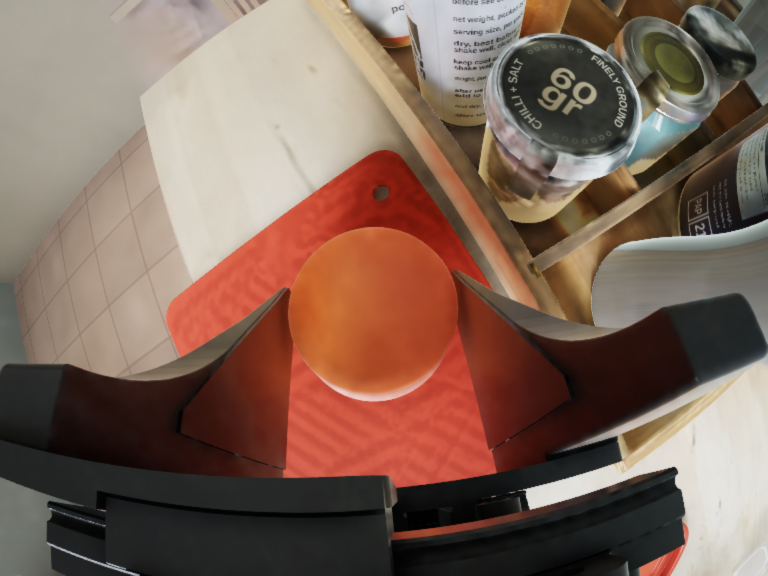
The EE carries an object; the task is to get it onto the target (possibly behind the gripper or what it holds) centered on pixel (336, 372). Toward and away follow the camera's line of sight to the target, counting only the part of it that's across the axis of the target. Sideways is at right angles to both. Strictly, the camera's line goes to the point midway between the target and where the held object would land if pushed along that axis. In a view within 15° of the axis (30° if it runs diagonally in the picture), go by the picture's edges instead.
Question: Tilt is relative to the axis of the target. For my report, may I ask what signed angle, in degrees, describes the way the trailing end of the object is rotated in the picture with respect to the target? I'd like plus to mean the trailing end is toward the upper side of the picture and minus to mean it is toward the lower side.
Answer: +9°
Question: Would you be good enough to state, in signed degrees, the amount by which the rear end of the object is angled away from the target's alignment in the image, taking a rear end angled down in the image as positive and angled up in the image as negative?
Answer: -9°
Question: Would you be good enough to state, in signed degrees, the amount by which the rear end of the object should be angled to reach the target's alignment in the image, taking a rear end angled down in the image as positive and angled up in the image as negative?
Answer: +9°
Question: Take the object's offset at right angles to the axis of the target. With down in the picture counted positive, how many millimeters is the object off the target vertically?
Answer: -16.0 mm
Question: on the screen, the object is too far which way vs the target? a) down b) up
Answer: b
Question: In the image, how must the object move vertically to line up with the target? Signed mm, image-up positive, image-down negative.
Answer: -16.0 mm
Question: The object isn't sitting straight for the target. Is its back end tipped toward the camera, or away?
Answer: Toward
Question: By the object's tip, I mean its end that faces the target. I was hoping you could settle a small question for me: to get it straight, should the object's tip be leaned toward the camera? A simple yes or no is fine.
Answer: Yes
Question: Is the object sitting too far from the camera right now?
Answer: No
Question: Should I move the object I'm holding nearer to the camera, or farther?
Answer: I should move it farther.
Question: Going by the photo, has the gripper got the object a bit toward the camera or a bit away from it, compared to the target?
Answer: A bit toward the camera, 31.9 mm.
